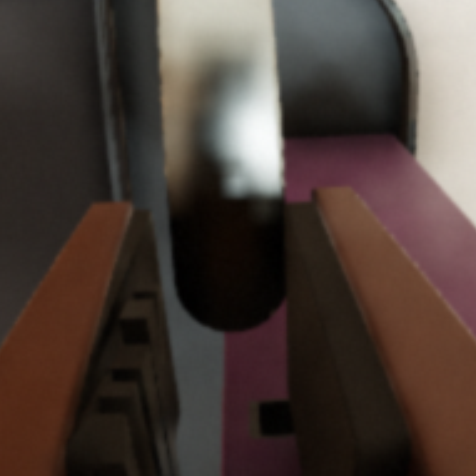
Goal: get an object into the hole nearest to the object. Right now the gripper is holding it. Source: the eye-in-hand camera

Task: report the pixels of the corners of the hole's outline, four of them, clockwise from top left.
(258, 402), (388, 391), (399, 424), (260, 436)

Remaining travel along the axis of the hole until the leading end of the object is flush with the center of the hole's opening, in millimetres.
14 mm

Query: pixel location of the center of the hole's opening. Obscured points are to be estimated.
(327, 414)

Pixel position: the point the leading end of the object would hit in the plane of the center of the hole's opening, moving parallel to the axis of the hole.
(241, 420)

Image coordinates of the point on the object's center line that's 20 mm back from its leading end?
(223, 150)

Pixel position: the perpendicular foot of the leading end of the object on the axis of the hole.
(329, 322)

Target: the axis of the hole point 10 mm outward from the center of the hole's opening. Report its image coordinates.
(328, 350)

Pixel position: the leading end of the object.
(234, 328)

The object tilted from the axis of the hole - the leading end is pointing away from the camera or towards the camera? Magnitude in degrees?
12° towards

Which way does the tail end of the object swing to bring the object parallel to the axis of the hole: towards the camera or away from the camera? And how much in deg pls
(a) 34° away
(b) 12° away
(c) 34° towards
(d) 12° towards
d

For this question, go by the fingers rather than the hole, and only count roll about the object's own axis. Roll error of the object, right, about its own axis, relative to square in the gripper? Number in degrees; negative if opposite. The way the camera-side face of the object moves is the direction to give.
0

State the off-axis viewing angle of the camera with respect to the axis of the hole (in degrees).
49

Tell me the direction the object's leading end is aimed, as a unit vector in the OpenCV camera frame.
[0.06, 0.98, 0.18]

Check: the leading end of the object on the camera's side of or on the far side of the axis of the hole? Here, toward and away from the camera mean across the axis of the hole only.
Camera's side

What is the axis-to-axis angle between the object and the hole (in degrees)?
12
